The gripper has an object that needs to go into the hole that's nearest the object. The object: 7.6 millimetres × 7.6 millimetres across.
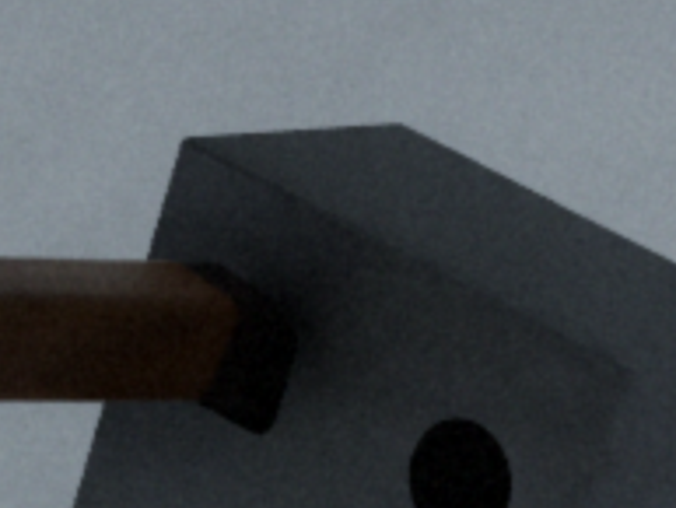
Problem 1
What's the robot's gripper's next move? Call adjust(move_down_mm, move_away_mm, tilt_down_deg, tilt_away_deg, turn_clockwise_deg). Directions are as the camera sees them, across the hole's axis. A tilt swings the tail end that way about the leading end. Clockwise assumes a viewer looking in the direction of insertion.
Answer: adjust(2.1, 1.0, 4, 1, -5)
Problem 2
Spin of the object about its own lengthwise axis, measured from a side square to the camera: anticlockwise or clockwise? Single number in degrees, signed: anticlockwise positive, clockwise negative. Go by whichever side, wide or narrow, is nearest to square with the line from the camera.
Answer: -27.7
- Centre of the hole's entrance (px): (240, 361)
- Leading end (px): (232, 331)
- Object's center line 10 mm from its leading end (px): (138, 330)
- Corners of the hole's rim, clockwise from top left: (212, 280), (303, 329), (268, 442), (178, 392)
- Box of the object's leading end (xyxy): [171, 254, 294, 408]
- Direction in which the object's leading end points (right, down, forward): [0.60, -0.01, 0.80]
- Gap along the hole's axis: 1.8 mm
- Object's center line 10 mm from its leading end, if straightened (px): (137, 341)
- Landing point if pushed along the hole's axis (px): (248, 329)
